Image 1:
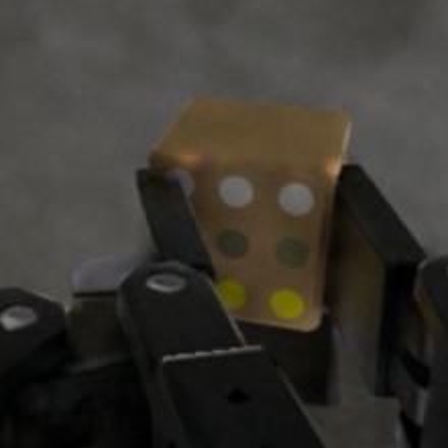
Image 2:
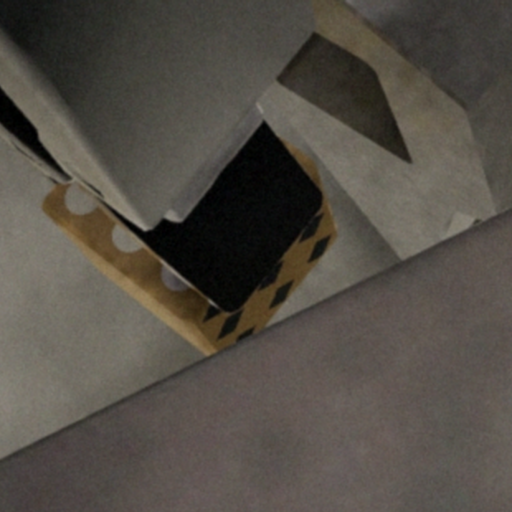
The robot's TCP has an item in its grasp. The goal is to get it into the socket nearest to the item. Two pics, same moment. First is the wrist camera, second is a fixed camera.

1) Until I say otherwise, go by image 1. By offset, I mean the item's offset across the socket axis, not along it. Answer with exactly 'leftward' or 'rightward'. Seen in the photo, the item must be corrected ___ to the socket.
rightward

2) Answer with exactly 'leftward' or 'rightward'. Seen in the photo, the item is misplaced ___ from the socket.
leftward

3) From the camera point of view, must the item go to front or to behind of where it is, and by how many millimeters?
To behind, 2.3 mm

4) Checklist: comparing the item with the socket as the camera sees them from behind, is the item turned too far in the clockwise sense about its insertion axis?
Yes
